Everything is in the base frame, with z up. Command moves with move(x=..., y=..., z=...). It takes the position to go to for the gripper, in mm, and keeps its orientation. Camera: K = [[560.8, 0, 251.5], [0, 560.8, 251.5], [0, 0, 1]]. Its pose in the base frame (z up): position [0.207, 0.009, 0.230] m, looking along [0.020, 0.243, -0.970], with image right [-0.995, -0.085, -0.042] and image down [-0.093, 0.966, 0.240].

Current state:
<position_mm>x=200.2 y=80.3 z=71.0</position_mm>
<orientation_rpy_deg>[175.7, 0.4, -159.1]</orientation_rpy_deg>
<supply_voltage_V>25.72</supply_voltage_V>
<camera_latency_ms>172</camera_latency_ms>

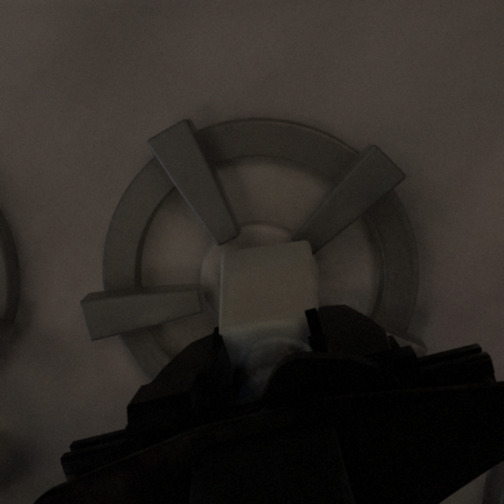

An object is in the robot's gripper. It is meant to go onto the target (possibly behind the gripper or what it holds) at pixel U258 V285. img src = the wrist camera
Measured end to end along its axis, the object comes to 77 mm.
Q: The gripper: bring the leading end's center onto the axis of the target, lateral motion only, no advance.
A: move(x=205.1, y=84.4, z=71.0)
